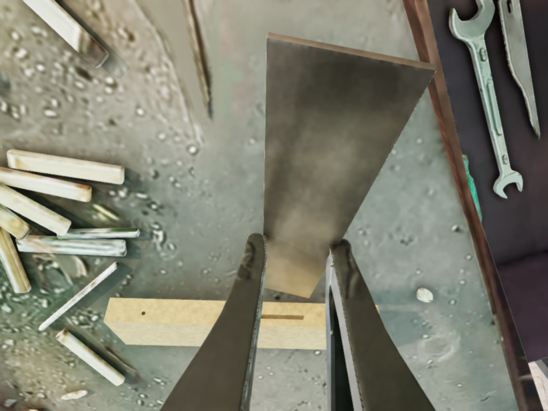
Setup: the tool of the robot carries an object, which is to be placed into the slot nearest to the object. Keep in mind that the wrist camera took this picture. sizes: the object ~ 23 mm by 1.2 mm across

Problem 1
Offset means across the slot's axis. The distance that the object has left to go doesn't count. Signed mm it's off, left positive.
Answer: -1.3 mm
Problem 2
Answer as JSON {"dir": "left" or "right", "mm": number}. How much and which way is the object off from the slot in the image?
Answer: {"dir": "right", "mm": 1.3}
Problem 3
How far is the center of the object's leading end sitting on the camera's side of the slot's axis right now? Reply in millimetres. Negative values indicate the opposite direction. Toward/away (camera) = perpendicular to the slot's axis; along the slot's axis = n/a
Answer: -9.5
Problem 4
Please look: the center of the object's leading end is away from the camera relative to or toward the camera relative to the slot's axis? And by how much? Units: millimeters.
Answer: away, 9.5 mm
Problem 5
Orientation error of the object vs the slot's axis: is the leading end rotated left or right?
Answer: left
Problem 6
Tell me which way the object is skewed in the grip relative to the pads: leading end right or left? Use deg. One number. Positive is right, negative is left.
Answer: 0
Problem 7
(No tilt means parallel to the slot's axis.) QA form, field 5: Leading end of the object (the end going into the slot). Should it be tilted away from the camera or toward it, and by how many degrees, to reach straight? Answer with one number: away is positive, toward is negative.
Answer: -10°
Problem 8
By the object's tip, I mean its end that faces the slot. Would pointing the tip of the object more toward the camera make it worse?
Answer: No
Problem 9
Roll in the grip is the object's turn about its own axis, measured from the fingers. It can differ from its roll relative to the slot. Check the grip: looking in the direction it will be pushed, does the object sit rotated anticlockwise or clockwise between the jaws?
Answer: It sits rotated clockwise between the jaws.
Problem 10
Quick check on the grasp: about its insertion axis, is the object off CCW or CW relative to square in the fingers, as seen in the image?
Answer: CW
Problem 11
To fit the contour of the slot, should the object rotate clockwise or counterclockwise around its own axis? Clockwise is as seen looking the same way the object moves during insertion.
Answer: counterclockwise
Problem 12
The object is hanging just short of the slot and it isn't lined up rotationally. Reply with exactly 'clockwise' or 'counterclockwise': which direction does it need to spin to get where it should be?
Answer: counterclockwise
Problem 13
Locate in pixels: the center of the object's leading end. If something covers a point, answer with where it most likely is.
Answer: (285, 291)
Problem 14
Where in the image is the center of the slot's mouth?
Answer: (279, 316)
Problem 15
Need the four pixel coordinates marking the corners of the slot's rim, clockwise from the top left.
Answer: (255, 314), (304, 315), (304, 319), (255, 318)
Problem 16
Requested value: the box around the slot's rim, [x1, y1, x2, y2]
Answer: [255, 314, 304, 319]
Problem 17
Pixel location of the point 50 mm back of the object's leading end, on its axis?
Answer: (293, 262)
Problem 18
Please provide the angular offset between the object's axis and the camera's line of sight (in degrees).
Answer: 13°
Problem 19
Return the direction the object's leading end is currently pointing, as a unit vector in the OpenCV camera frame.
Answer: [-0.03, 0.41, 0.91]
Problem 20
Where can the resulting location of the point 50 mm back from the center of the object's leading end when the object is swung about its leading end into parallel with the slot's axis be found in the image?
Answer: (292, 239)
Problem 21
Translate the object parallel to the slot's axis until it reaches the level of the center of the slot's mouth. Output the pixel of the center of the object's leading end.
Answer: (284, 298)
